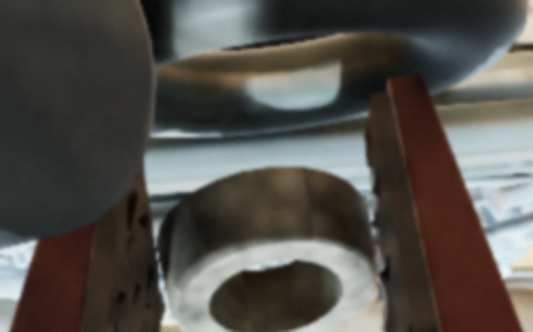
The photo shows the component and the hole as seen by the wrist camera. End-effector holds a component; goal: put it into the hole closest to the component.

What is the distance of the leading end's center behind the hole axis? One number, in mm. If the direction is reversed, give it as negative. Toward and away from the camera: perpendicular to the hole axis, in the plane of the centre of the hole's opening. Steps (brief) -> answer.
Leading end at (263, 233), hole at (281, 87)
Gap along the axis ≈ 13.4 mm
Pushed straight in, it lands at (247, 111)
Its miss has a component of 19.6 px away from the viewer
Scale that way ≈ 2.19 px/mm
Offset = 19.6 / 2.19 = 8.9 mm
Answer: 8.9
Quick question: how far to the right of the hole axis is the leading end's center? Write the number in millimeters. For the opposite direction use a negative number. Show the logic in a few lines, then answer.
Leading end at (263, 233), hole at (281, 87)
Gap along the axis ≈ 13.4 mm
Pushed straight in, it lands at (247, 111)
Its miss has a component of 36.9 px to the left
Scale that way ≈ 9.5 px/mm
Offset = 36.9 / 9.5 = 3.9 mm
Answer: -3.9
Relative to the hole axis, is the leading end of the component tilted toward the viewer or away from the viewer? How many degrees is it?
Away, 26°
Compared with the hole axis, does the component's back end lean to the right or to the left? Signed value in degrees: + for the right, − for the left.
3
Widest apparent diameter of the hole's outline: 325 px
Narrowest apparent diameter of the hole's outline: 78 px
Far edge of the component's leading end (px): (274, 290)
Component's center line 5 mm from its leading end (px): (270, 272)
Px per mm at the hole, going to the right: 9.8
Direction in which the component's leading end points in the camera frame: [-0.15, -0.76, 0.63]
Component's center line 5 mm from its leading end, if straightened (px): (269, 279)
